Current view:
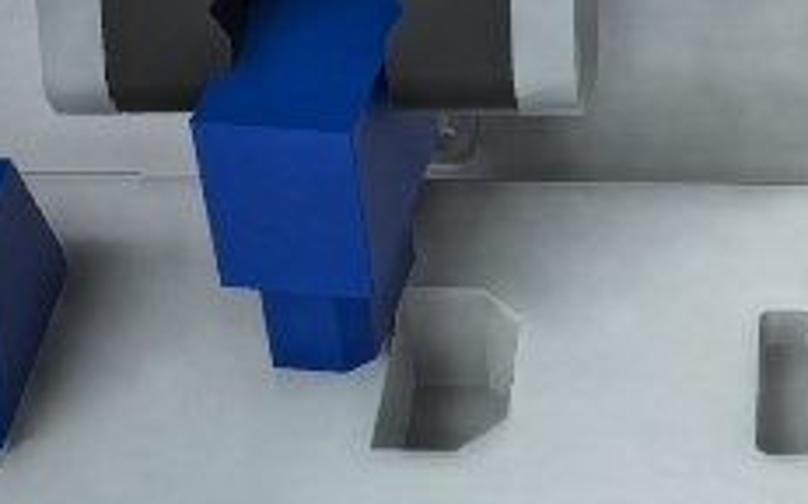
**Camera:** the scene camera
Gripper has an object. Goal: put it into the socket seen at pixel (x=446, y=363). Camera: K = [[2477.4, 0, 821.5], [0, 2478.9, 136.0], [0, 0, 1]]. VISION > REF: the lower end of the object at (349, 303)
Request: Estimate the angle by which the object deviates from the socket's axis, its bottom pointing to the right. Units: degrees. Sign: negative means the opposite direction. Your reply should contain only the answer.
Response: 1
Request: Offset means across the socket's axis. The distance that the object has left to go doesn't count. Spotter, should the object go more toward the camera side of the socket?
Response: Yes
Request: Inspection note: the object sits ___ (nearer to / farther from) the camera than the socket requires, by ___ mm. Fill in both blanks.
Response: Farther from, 8.3 mm
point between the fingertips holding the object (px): (334, 114)
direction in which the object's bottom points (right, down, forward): [0.00, 0.79, 0.61]
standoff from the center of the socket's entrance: 0.4 mm
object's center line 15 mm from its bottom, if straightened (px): (330, 161)
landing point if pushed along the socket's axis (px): (349, 307)
